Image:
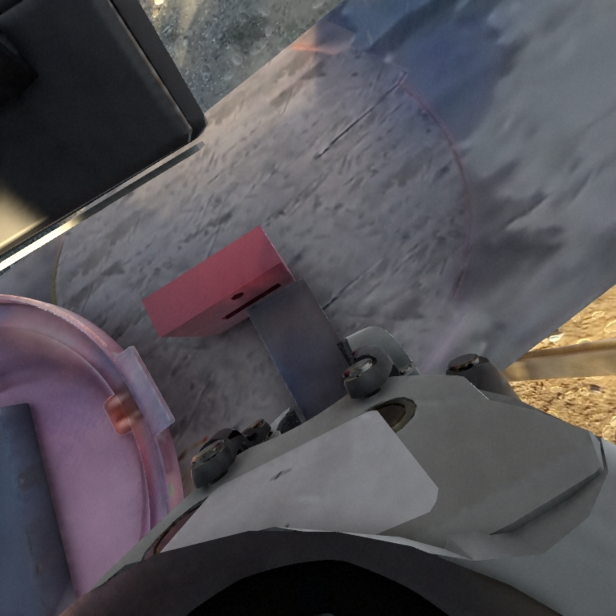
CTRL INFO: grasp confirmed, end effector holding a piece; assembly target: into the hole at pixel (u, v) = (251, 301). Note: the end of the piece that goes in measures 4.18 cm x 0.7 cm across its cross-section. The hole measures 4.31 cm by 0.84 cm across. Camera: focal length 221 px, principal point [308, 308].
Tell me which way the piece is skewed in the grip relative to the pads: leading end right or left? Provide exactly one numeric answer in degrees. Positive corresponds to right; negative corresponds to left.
0
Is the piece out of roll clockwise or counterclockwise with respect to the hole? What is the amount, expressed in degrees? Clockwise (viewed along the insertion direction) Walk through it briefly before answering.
Across its leading end, its midline runs from [246, 309] to [302, 277]
Matched to the hole, that would run from [247, 309] to [302, 276]
So it's rolled about 2° clockwise
=> 2° clockwise
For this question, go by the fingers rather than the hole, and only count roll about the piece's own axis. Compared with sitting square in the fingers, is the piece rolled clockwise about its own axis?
Yes
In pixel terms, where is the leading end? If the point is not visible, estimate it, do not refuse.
[274, 293]
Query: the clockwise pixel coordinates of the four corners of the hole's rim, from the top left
[220, 318], [278, 282], [281, 285], [226, 319]
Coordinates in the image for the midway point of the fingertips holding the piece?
[334, 399]
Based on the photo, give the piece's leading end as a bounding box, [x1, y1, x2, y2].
[244, 275, 302, 310]
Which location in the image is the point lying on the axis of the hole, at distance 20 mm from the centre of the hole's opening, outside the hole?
[266, 328]
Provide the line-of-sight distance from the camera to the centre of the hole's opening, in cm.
14.8 cm
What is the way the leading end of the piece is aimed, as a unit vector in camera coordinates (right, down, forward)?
[-0.50, -0.85, 0.14]
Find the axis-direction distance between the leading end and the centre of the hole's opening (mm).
3.1
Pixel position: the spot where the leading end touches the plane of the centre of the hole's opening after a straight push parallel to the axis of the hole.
[272, 289]
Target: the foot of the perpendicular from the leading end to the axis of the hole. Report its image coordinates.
[254, 306]
